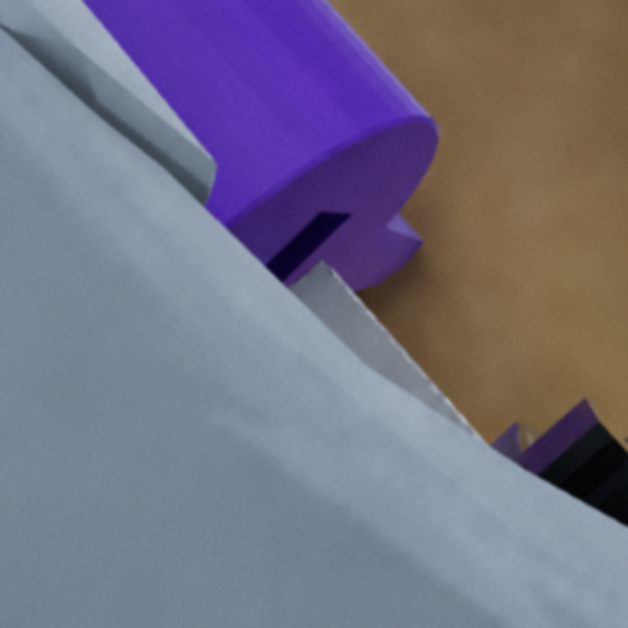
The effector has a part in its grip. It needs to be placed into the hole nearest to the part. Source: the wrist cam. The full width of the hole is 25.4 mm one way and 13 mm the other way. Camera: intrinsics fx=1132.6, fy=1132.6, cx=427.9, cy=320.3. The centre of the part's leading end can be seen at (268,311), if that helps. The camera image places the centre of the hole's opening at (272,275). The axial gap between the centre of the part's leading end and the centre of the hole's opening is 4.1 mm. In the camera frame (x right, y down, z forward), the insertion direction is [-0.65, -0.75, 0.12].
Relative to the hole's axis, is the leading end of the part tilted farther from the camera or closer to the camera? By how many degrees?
farther, 4°
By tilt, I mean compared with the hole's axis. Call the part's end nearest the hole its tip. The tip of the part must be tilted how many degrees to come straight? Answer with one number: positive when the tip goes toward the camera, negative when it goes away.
+4°
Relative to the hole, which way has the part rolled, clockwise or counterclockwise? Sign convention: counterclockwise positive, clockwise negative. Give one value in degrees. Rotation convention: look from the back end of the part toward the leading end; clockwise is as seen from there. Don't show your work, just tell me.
-13
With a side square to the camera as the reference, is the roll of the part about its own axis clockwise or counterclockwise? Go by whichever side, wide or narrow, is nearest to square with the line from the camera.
counterclockwise
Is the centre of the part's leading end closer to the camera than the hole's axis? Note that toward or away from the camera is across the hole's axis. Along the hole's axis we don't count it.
yes
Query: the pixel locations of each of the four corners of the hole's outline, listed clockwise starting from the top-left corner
(189,340), (320,211), (352,213), (230,332)
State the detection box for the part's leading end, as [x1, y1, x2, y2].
[203, 256, 331, 363]
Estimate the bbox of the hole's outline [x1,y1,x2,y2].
[189, 211, 352, 340]
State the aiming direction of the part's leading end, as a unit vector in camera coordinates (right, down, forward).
[-0.65, -0.74, 0.18]
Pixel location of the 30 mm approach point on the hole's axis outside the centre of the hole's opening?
(414,443)
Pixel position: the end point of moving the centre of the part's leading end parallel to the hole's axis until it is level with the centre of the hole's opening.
(249,288)
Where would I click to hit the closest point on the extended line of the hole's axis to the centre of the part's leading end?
(291,297)
